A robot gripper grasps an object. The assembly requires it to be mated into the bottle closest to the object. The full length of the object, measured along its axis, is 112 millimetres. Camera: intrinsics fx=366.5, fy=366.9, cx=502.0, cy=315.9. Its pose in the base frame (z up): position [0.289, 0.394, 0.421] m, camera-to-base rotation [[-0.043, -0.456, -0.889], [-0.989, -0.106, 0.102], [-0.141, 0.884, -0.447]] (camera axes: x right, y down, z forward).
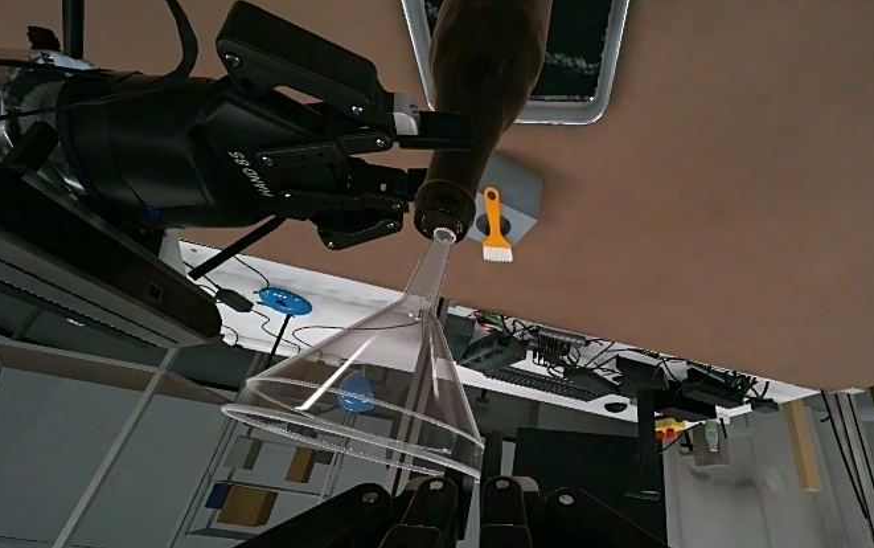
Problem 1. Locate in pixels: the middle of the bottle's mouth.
[440, 227]
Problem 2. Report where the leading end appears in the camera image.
[445, 234]
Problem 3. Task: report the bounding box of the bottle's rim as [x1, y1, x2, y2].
[421, 213, 459, 239]
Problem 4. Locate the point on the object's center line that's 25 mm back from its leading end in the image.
[430, 272]
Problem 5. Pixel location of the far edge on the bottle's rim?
[437, 238]
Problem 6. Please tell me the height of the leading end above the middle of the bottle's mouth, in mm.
1.7
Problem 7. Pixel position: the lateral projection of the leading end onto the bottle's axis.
[439, 229]
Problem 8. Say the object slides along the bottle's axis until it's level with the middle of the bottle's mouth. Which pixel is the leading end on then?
[445, 232]
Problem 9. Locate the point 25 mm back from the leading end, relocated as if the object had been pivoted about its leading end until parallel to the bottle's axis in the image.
[434, 274]
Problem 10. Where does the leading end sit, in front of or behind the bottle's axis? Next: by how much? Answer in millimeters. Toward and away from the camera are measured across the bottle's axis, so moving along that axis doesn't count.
2.5 mm behind
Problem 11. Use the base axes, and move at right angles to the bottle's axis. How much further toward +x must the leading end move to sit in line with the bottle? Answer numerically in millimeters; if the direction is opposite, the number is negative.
3.6
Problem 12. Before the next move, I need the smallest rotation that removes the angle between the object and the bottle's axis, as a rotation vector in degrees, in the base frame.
[5, -2, 0]
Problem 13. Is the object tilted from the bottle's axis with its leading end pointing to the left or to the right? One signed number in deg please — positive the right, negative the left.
5
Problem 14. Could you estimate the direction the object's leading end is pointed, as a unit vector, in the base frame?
[-0.03, -0.08, -1.00]
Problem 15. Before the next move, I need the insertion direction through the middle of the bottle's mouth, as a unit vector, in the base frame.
[0.00, 0.00, -1.00]
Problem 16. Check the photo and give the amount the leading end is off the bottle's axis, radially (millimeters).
4.3
